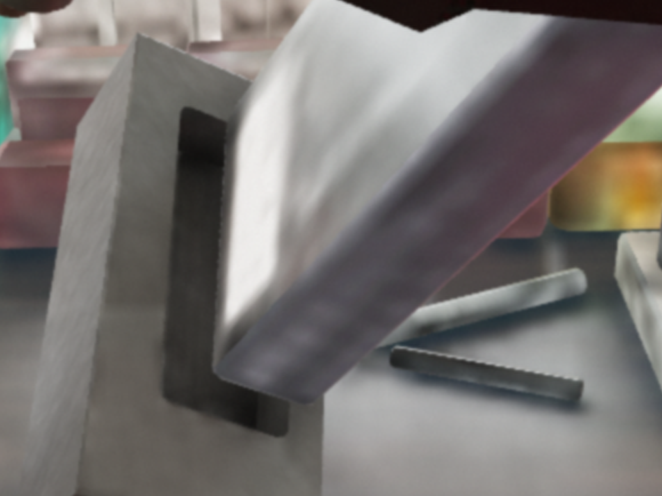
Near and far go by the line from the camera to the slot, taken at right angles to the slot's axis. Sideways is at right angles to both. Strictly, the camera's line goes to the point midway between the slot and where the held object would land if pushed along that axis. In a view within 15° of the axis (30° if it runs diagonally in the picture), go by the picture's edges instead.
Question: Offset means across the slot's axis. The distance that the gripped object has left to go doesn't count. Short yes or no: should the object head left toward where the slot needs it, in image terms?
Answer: Yes
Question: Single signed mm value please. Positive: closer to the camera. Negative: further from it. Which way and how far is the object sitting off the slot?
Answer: -3
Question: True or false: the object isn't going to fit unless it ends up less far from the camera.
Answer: True
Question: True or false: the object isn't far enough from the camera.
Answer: False
